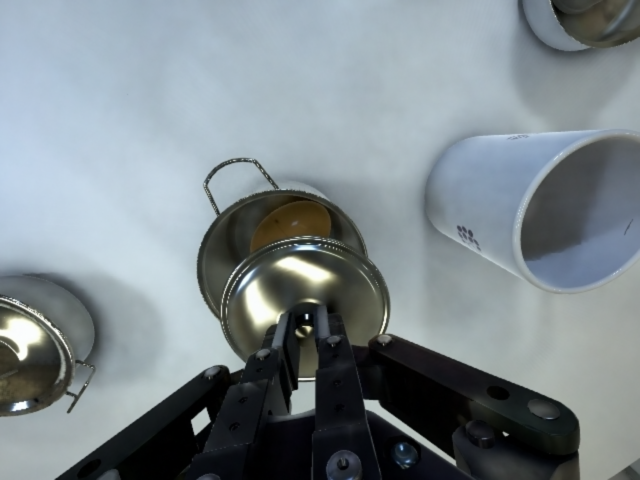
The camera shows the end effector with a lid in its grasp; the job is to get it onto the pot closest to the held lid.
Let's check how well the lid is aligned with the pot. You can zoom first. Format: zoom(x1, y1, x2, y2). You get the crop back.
zoom(90, 40, 470, 420)
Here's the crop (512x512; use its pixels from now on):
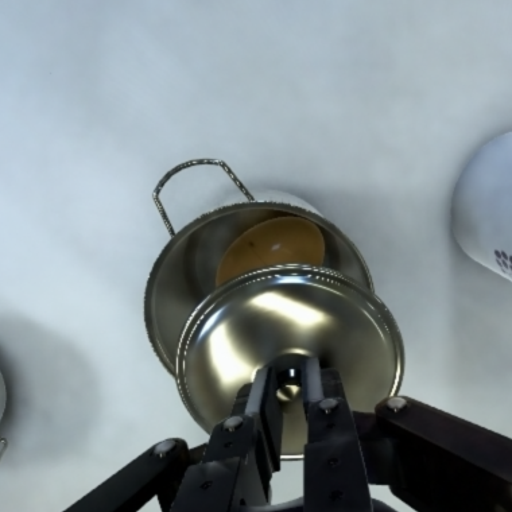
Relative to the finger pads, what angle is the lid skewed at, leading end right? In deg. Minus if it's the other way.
0
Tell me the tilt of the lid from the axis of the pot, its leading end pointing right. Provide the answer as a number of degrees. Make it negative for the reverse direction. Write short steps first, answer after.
Leading end at [291, 371]
10 mm back along its center line: [292, 386]
If it were straight, that would be at [293, 385]
The difference has a component of 1.4 px left
At about 2.51 px/mm, that's 1.4 / 2.51 = 0.6 mm
Its back end leans asin(0.6 / 10) = 3° that way, so its leading end points right
Answer: 3
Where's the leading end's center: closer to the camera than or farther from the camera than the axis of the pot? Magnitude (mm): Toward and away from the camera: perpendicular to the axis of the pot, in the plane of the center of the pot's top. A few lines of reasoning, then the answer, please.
Leading end at [291, 371], pot at [263, 316]
Gap along the axis ≈ 5.3 mm
Pushed straight on, it lands at [290, 364]
Its miss has a component of 50.7 px farther from the camera
Scale that way ≈ 2.1 px/mm
Offset = 50.7 / 2.1 = 24.1 mm
Answer: farther, 24.1 mm
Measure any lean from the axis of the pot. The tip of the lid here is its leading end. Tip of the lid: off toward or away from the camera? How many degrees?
Toward, 2°
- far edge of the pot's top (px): [271, 411]
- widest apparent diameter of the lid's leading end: 230 px
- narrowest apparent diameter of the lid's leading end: 195 px
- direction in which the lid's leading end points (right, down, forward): [-0.06, -0.34, 0.94]
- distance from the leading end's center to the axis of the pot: 26.2 mm
